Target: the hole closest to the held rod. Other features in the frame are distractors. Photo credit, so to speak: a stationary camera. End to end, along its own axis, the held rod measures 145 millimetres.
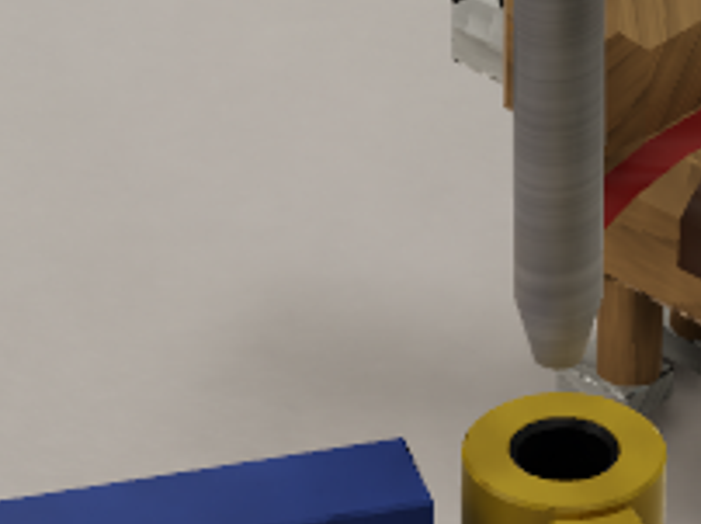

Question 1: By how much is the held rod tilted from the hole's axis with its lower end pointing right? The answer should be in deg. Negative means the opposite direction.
1

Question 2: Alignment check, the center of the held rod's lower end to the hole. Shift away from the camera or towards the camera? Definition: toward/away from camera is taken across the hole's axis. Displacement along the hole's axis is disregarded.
Towards

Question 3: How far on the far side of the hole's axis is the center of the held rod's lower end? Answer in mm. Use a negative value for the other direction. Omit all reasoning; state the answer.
1.6

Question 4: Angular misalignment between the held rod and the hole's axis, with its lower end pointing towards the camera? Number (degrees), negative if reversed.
1

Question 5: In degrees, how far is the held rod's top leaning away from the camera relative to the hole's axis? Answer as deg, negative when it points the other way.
1

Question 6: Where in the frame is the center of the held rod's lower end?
[558, 355]

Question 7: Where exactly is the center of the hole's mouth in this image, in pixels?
[564, 448]

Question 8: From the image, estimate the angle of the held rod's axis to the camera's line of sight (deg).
56°

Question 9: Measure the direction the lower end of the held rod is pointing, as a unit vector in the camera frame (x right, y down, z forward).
[0.00, 0.81, 0.58]

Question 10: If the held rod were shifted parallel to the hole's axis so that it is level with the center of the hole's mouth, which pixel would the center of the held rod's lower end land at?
[556, 434]
